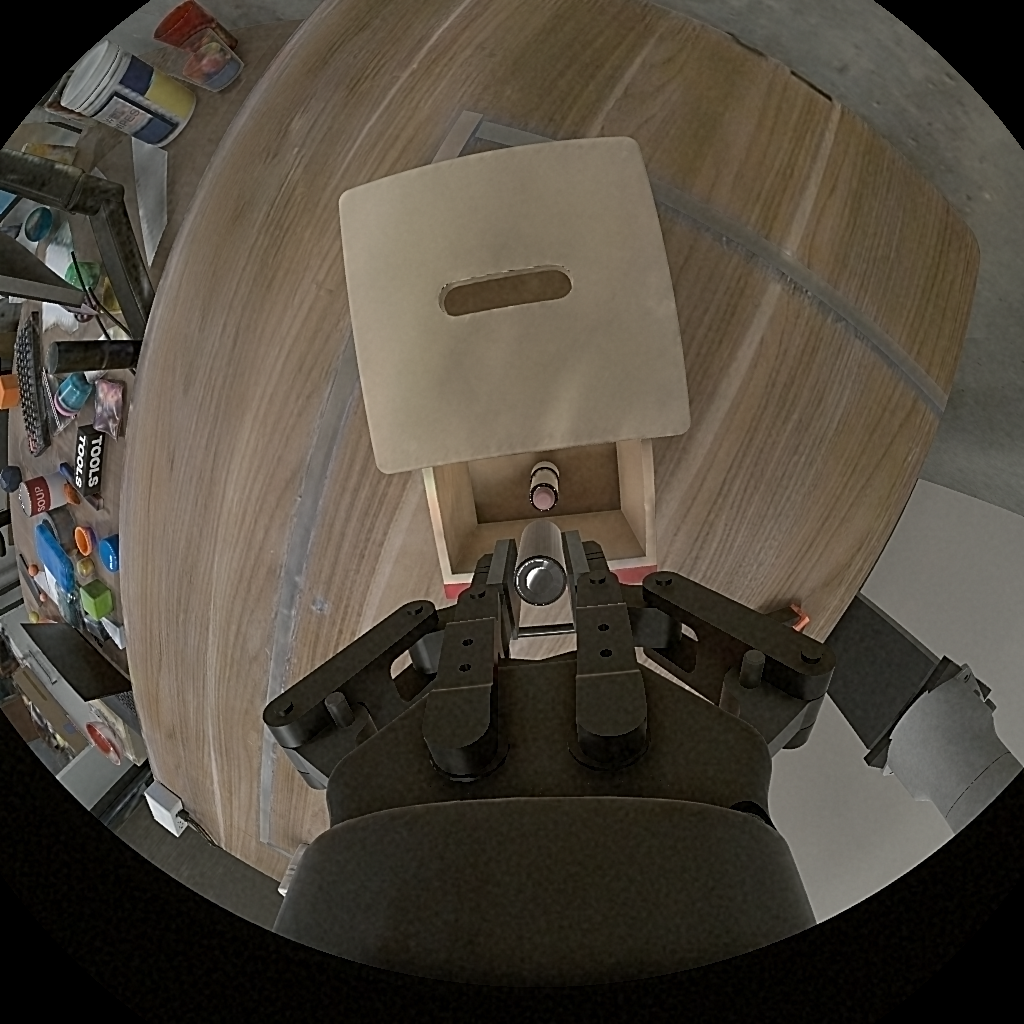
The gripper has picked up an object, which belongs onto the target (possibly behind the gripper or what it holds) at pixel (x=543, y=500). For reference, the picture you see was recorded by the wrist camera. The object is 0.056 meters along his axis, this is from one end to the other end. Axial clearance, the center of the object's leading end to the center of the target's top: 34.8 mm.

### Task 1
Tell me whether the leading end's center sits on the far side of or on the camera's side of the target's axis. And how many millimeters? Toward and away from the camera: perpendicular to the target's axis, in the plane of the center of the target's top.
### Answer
9.5 mm to the far side
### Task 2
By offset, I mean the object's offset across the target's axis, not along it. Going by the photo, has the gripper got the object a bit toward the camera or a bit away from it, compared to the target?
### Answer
A bit away from the camera, 9.5 mm.
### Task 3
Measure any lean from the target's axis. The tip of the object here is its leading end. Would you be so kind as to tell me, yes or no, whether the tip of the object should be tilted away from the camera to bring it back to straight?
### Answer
No
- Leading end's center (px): (541, 539)
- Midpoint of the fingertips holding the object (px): (540, 565)
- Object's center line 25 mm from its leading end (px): (541, 555)
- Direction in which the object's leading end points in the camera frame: [0.07, -0.19, 0.98]
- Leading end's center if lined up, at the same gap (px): (541, 519)
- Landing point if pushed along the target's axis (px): (543, 517)
